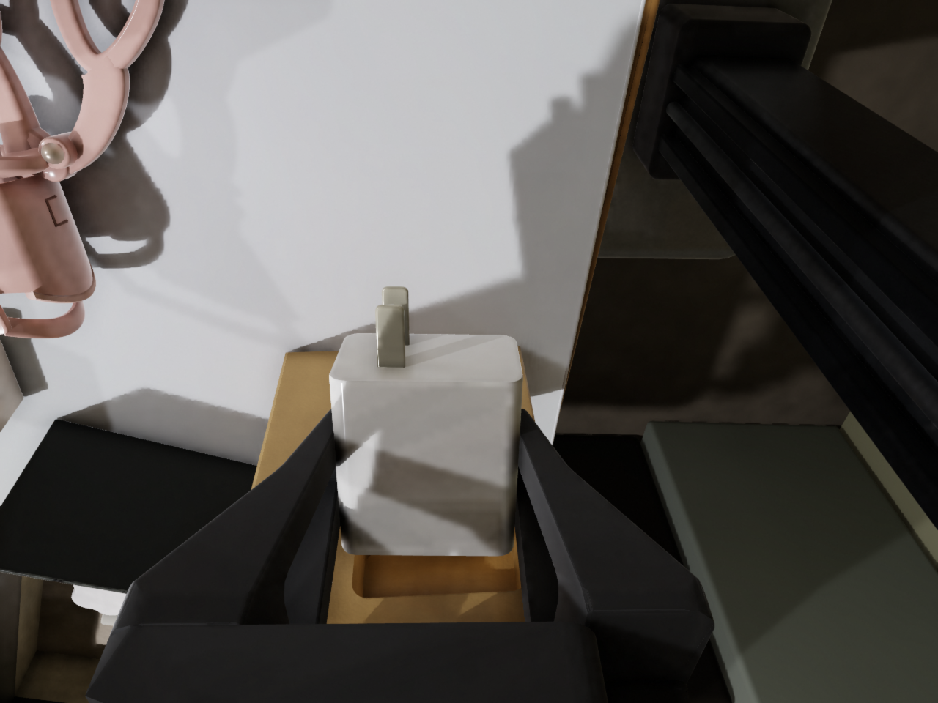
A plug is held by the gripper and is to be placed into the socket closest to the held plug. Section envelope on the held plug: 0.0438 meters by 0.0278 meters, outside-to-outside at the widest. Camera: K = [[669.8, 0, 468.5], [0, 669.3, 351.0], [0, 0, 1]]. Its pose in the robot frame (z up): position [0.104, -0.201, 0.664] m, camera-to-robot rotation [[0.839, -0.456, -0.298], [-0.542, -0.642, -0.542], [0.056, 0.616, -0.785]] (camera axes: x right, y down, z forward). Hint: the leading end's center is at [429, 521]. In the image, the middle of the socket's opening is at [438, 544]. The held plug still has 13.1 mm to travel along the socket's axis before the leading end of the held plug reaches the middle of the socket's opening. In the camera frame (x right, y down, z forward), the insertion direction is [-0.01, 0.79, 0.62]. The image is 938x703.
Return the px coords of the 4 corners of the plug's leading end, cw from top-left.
[355, 490], [507, 491], [514, 558], [339, 556]
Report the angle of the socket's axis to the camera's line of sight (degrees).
36°
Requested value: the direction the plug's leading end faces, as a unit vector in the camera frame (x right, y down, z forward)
[-0.02, 0.91, 0.41]
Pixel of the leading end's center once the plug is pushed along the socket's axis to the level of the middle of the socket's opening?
[430, 551]
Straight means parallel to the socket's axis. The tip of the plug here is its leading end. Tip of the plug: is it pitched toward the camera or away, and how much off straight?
Toward, 14°
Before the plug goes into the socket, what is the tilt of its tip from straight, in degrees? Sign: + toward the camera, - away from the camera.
+14°
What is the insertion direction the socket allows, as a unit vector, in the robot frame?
[-0.55, -0.83, 0.00]
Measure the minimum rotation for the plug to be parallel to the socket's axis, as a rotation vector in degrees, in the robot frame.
[12, -8, 1]
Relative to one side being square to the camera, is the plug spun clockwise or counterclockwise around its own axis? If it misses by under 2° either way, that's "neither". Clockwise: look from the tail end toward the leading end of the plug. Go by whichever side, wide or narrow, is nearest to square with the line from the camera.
clockwise
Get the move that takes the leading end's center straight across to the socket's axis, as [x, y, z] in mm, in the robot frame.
[1.9, -1.3, -2.0]
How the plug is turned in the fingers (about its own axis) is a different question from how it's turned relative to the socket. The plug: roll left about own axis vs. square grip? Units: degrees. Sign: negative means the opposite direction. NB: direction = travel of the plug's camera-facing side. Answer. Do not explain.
2
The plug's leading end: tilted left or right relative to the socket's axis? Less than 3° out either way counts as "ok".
ok
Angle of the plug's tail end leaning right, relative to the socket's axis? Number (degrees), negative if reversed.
1
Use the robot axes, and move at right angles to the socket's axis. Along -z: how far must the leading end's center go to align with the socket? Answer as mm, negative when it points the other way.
2.0
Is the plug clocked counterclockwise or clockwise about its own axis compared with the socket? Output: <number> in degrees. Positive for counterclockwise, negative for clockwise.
-3
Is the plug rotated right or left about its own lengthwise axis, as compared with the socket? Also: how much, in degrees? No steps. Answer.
left, 3°
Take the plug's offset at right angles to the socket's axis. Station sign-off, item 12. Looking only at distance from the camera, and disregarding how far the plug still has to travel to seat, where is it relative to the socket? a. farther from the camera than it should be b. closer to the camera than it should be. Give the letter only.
b
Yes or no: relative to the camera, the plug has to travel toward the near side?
No
